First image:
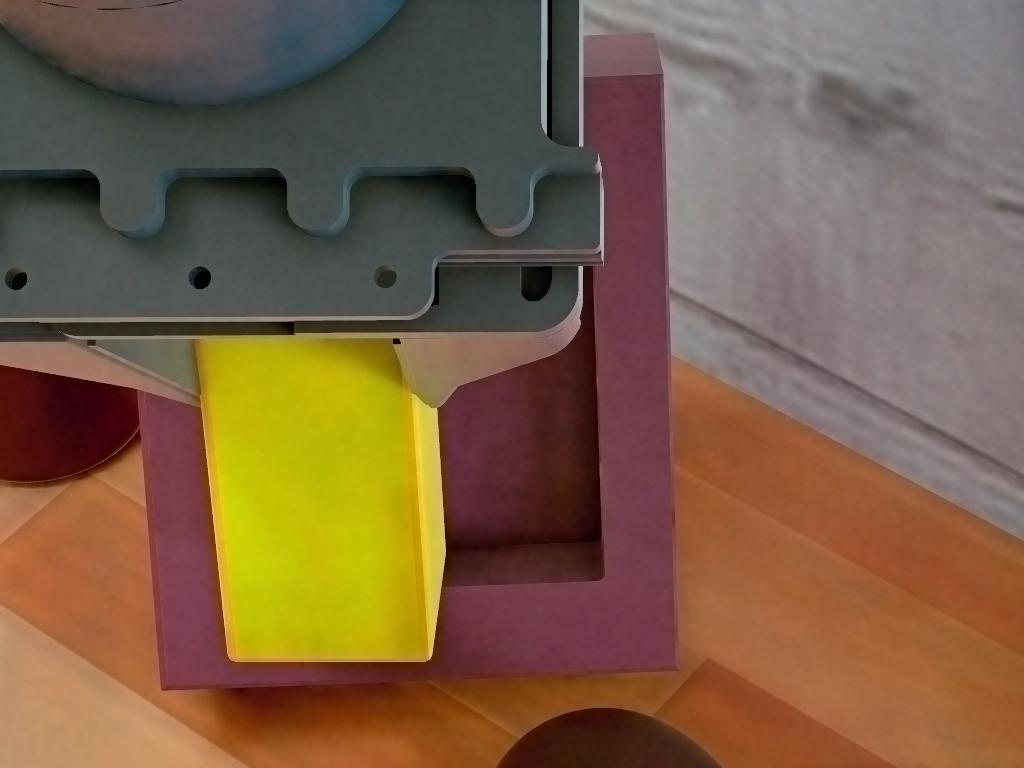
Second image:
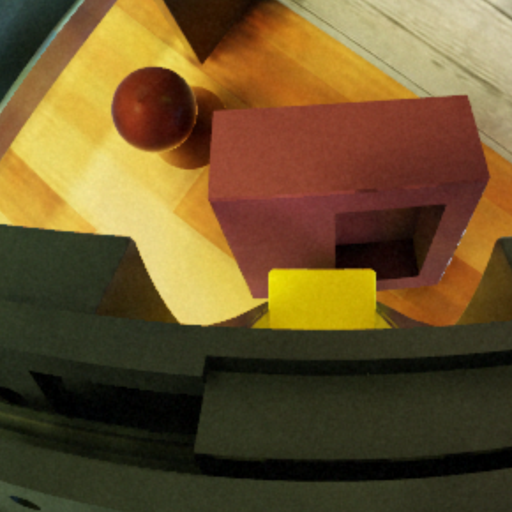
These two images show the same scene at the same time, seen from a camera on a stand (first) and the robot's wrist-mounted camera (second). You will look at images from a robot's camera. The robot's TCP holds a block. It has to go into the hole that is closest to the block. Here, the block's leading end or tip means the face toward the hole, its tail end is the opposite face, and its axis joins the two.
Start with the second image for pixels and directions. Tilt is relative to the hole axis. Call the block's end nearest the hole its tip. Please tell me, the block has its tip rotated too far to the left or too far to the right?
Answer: Too far to the right.
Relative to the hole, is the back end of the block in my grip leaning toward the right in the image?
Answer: No
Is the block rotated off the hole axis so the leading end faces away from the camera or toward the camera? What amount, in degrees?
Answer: Toward, 13°
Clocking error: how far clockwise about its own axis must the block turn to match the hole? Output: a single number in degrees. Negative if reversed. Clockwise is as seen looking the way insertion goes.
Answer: 0
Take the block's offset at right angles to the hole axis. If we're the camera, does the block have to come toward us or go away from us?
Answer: away from us
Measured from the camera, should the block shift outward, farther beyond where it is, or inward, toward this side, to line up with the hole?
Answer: Outward
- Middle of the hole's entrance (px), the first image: [485, 380]
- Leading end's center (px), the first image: [335, 378]
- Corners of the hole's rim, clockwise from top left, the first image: [360, 171], [591, 161], [605, 580], [383, 589]
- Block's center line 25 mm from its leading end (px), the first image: [316, 473]
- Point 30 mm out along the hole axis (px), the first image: [484, 446]
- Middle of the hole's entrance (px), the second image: [383, 250]
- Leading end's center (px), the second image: [323, 279]
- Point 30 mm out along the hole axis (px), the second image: [393, 334]
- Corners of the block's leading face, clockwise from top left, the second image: [268, 268], [375, 268], [362, 287], [285, 287]
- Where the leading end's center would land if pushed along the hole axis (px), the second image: [321, 250]
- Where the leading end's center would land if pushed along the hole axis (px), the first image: [339, 356]
